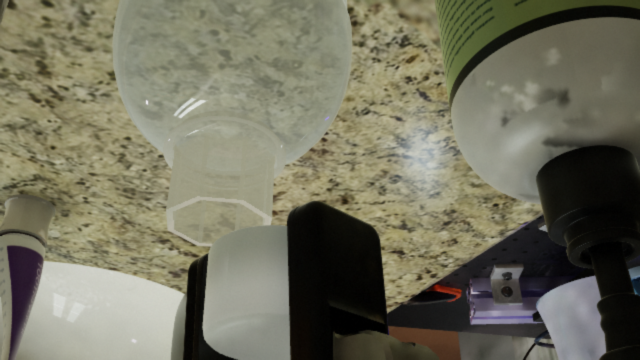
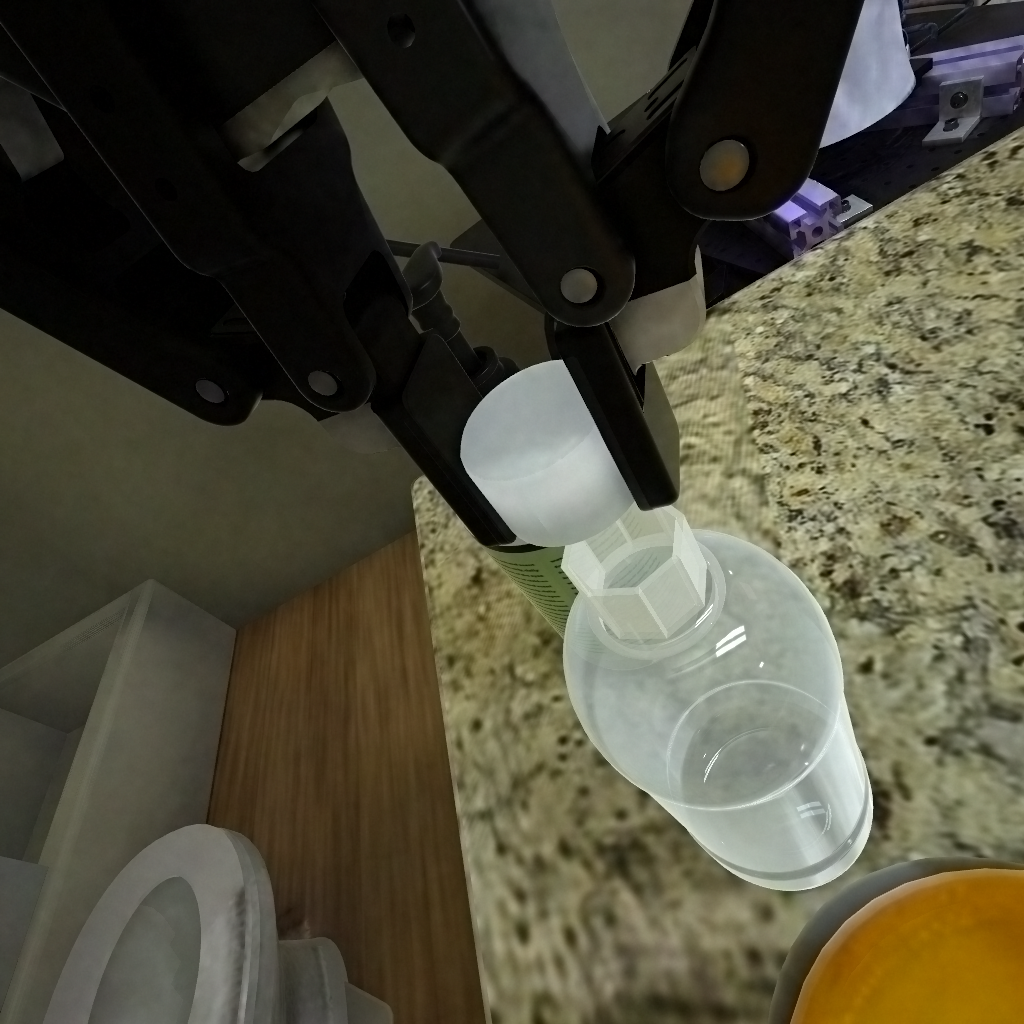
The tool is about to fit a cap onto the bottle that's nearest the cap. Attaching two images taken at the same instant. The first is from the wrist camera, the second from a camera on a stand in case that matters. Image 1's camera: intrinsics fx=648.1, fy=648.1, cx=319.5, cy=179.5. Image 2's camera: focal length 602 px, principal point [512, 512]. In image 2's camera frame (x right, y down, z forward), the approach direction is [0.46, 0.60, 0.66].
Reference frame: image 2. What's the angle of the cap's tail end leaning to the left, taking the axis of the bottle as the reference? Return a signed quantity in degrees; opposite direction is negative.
0
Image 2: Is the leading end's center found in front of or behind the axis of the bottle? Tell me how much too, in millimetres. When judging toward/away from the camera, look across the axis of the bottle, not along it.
Behind, 12.9 mm
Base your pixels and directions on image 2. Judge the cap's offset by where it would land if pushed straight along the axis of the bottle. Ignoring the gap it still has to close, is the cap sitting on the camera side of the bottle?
No
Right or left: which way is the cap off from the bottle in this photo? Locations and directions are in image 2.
It's off to the left.
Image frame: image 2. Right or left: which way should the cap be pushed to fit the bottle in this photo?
It should be pushed to the right.
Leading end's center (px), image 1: [277, 257]
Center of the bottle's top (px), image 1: [218, 224]
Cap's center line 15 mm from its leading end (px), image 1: [274, 324]
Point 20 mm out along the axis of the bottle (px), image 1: [210, 312]
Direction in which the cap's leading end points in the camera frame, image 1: [0.00, -0.84, 0.55]
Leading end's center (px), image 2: [572, 483]
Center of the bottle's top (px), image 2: [620, 541]
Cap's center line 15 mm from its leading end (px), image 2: [537, 429]
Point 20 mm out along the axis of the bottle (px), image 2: [577, 470]
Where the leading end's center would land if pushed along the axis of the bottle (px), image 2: [585, 504]
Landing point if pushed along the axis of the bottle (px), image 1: [278, 230]
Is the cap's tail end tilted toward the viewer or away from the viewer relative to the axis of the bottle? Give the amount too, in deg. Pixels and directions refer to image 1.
0°
